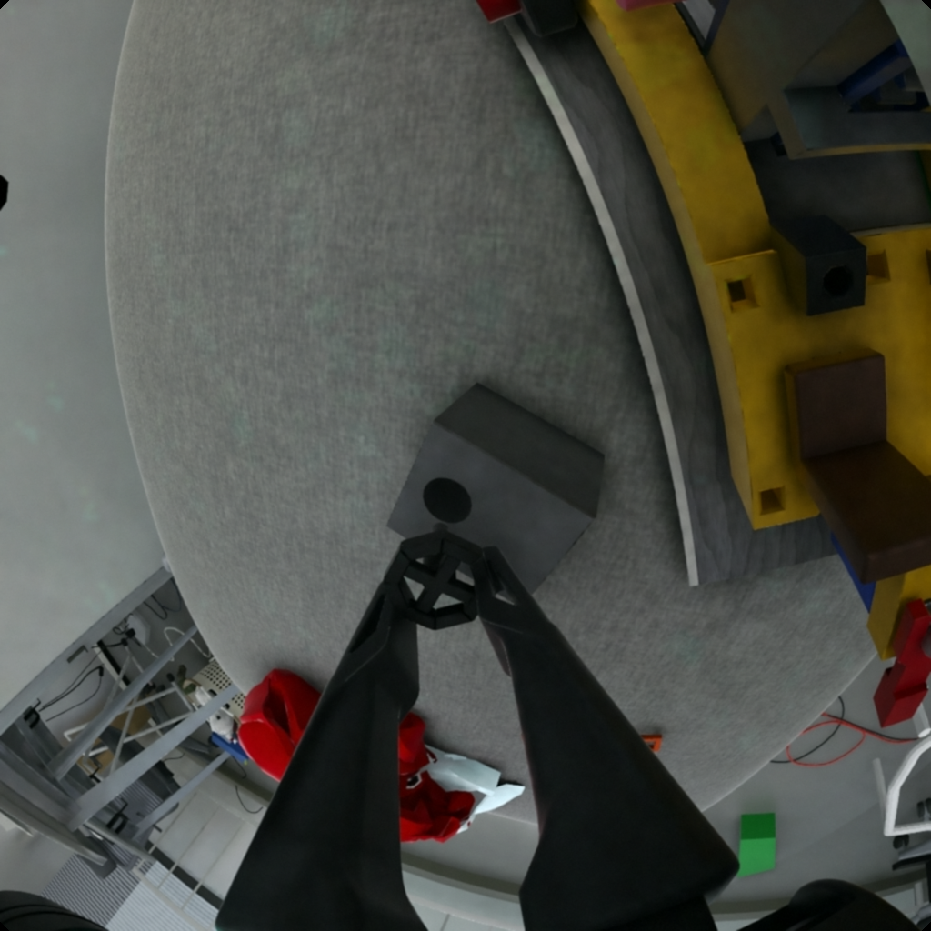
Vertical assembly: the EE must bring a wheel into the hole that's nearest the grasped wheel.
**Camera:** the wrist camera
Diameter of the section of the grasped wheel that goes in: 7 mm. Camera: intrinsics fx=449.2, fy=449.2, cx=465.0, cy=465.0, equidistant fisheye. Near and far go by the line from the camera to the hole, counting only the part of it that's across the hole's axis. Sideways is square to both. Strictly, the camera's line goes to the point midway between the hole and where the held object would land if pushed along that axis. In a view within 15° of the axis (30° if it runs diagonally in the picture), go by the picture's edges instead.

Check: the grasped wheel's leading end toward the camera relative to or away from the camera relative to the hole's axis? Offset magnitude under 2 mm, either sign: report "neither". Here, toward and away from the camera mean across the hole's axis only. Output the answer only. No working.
Away
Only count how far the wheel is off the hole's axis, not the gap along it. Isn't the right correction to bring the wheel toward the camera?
Yes
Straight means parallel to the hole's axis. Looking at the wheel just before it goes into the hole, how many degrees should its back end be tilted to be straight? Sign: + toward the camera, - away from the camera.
-20°
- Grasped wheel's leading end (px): [440, 526]
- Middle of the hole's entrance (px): [446, 501]
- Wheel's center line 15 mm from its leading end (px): [439, 556]
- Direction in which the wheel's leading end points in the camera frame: [-0.04, -0.29, 0.95]
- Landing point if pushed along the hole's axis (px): [445, 519]
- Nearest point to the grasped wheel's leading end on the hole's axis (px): [441, 507]
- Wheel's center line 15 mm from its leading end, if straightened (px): [415, 563]
